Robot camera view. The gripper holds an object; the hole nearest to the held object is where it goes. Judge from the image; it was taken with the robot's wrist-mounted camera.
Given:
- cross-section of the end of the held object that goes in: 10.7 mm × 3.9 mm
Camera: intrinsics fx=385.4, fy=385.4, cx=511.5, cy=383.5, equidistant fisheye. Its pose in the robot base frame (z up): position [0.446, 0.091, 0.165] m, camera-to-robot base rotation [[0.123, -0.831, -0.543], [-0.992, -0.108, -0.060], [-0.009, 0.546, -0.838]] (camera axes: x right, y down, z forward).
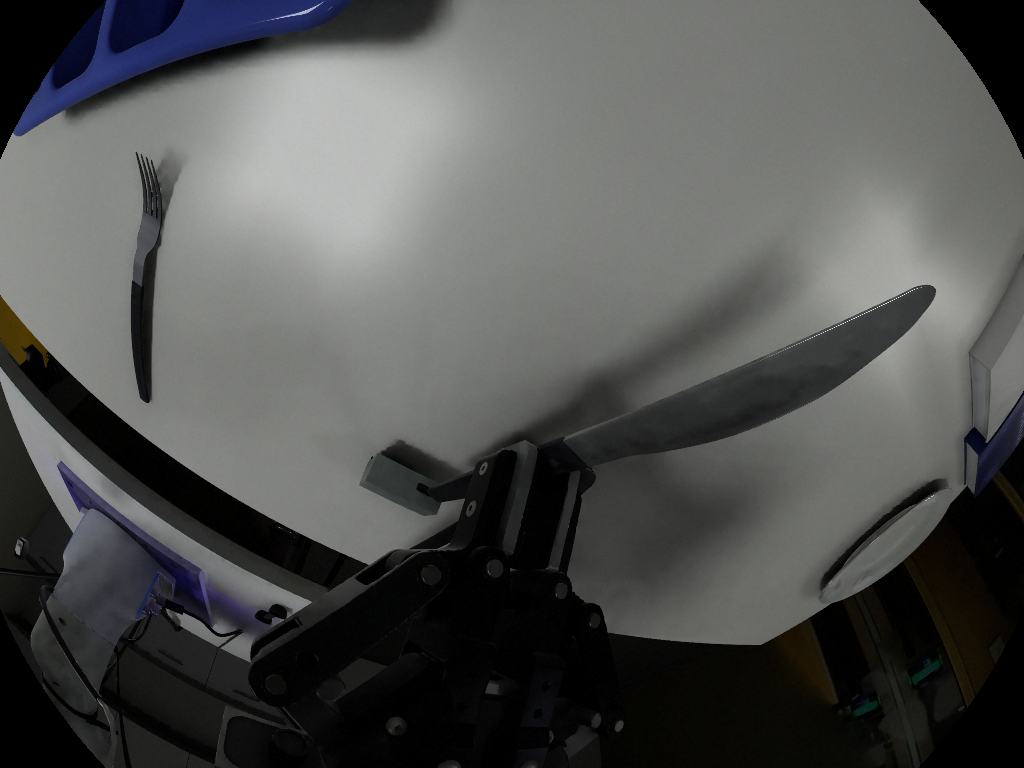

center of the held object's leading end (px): (433, 495)
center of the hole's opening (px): (426, 490)
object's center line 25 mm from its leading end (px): (453, 490)
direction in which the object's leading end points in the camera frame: [-0.57, 0.35, 0.75]
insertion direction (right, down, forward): [-0.50, 0.34, 0.80]
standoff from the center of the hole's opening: 9.2 mm
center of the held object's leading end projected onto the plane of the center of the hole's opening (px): (428, 497)
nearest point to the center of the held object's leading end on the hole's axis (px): (431, 488)
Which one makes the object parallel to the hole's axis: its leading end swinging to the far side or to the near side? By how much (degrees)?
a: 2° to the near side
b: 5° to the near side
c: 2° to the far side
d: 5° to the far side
d
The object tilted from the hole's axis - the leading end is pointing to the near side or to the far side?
near side
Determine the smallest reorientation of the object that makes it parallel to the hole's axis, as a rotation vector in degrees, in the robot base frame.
[-3, -2, 3]
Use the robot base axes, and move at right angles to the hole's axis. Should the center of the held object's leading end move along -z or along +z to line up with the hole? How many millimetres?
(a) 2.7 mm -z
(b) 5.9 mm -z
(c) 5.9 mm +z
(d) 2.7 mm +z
a
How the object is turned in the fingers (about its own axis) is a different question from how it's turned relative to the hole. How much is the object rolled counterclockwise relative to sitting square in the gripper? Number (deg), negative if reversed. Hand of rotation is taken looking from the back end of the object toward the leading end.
-16
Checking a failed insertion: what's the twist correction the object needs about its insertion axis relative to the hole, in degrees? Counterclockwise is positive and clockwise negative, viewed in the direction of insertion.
15°
